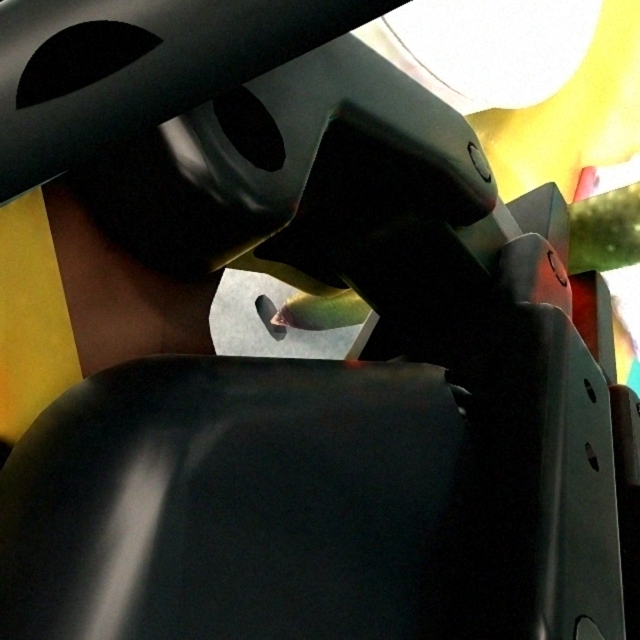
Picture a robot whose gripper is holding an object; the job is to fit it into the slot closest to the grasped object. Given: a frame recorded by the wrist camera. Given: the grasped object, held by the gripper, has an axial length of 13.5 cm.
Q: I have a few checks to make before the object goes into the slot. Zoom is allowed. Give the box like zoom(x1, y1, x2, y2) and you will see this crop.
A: zoom(200, 190, 400, 390)
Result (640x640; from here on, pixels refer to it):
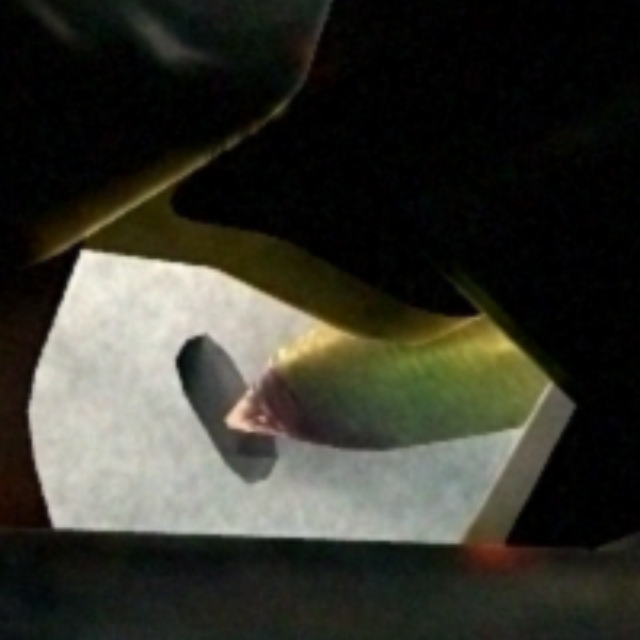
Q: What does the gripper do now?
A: Tilt the object's tail end 9° toward the bottom of the picture and 4° to the far side, pivoting on its leading end. Shift the object 1.5 mm toward the top of the picture and 3.2 mm to the far side. Then push it straight in.
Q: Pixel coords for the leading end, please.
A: (227, 423)
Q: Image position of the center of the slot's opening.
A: (227, 409)
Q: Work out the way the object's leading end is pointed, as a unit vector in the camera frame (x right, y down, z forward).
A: [-0.58, 0.14, 0.80]
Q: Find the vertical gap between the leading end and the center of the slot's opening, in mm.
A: 4.5 mm
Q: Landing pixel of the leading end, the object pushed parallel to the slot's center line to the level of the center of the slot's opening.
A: (202, 423)
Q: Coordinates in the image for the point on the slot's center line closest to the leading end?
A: (252, 410)
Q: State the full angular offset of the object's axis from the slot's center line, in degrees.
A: 9°
